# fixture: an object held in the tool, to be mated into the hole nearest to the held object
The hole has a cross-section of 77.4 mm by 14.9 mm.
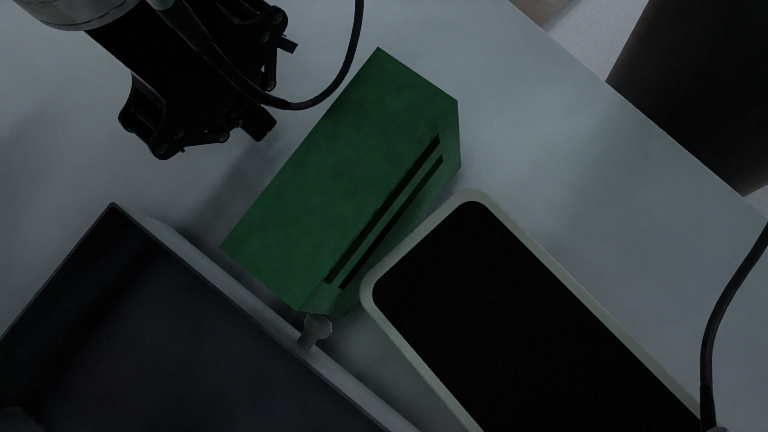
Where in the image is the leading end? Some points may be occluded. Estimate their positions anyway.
(412, 236)

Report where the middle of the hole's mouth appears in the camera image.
(392, 222)

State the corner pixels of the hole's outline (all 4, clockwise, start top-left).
(441, 153), (443, 161), (343, 290), (337, 287)

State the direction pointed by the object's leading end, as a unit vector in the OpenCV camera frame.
[-0.64, -0.70, 0.32]

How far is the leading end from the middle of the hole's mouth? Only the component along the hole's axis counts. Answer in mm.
11.3 mm

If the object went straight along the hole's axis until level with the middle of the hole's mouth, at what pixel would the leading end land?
(392, 221)

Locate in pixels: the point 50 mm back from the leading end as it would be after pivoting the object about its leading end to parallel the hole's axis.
(500, 302)

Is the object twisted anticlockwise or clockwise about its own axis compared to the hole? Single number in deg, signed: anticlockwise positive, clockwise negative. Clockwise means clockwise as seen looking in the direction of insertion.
0

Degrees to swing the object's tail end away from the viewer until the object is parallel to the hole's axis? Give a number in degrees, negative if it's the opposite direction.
6

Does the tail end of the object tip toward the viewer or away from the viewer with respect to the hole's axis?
toward

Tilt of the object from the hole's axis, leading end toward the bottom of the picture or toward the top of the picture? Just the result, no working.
up

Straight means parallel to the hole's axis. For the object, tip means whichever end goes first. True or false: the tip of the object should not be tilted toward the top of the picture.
True

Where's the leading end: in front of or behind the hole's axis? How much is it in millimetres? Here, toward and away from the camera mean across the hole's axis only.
Unclear from this view: probably between 7.0 mm in front and 3.0 mm behind. A closer look or another angle would help.
